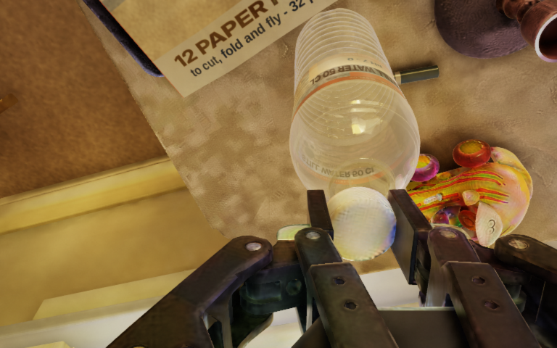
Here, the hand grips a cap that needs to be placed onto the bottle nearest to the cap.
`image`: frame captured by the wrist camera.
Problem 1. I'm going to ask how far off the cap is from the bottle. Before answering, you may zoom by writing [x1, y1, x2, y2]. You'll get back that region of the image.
[290, 160, 430, 300]
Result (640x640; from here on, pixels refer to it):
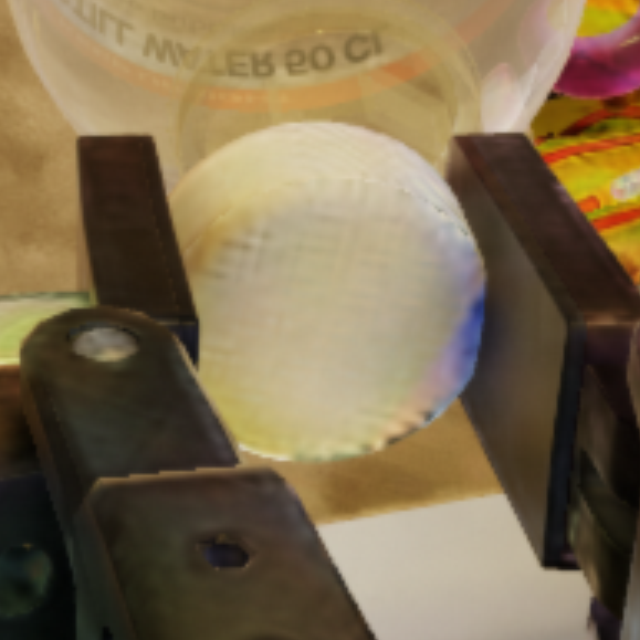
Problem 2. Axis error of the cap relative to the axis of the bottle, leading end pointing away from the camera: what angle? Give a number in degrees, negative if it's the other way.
12
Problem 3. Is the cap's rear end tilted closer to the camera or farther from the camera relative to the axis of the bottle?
closer
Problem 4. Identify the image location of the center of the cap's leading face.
x=304, y=266
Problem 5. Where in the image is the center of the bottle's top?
x=339, y=211
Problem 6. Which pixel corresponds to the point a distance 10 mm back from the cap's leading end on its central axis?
x=324, y=326
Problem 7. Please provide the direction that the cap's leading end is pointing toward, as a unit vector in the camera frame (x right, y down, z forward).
[0.00, -0.41, 0.91]
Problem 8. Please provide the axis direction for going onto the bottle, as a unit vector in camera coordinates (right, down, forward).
[0.04, -0.61, 0.79]
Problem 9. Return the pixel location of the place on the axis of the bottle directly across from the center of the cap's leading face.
x=348, y=258
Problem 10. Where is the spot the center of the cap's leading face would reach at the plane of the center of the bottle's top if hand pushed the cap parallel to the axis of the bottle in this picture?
x=296, y=218
